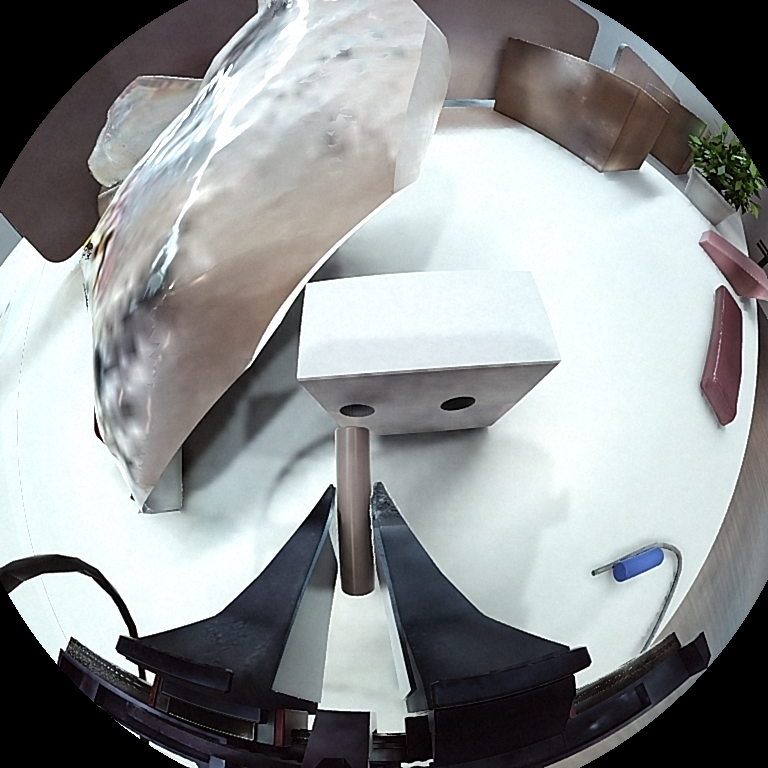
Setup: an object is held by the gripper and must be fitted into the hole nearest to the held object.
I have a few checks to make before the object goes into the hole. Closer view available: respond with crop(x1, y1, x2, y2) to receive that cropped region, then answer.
crop(220, 320, 490, 590)
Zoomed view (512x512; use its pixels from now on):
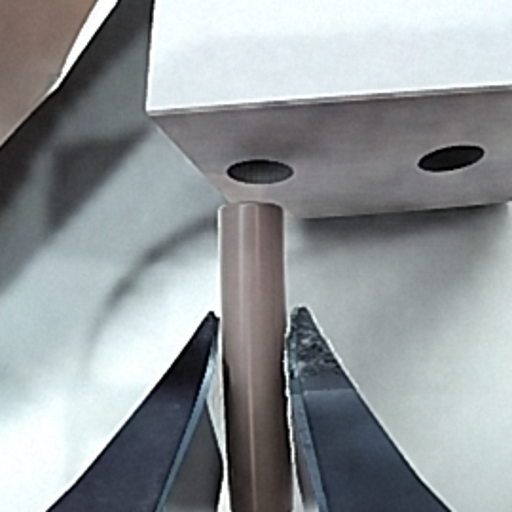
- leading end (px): [251, 207]
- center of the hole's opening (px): [260, 173]
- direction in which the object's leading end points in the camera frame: [-0.04, -0.96, 0.29]
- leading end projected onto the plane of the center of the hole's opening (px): [250, 157]
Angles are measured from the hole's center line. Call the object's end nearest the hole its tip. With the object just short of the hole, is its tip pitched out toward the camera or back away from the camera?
Out toward the camera
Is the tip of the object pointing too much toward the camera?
Yes
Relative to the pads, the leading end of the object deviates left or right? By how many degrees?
0°
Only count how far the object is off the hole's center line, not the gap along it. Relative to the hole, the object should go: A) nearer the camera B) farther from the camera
B
